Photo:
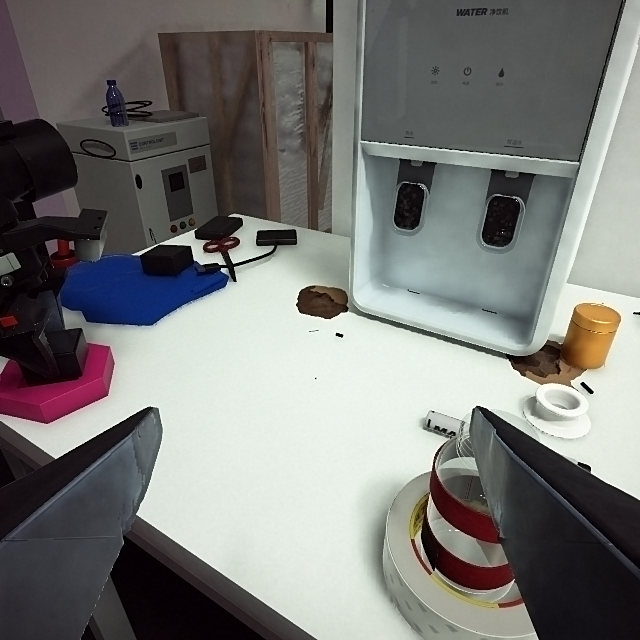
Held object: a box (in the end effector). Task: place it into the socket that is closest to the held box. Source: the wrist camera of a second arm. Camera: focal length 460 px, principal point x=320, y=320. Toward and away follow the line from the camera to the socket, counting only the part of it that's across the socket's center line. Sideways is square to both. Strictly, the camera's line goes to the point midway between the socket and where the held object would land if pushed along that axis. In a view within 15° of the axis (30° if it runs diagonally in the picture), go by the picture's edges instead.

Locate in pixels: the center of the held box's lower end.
x=59, y=367

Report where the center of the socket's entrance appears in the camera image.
x=53, y=368

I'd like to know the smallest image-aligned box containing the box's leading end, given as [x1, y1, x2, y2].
[26, 350, 89, 386]

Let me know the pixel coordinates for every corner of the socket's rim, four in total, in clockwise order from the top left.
x=31, y=357, x=87, y=350, x=78, y=379, x=16, y=389

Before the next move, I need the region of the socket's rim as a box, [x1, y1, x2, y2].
[16, 350, 87, 389]

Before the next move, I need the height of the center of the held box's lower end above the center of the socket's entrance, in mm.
1

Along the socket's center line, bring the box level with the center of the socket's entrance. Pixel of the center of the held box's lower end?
x=60, y=367

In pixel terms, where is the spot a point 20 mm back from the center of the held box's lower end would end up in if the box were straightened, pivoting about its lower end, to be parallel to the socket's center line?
x=54, y=351

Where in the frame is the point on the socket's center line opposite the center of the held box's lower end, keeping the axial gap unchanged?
x=53, y=368

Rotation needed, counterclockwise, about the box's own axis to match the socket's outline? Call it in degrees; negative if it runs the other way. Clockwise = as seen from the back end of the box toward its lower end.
-1

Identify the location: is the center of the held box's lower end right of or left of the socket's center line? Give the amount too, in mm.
5 mm right

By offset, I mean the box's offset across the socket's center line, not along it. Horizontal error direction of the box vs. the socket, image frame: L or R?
R

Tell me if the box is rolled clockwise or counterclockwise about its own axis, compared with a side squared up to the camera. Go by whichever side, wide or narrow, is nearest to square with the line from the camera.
Clockwise
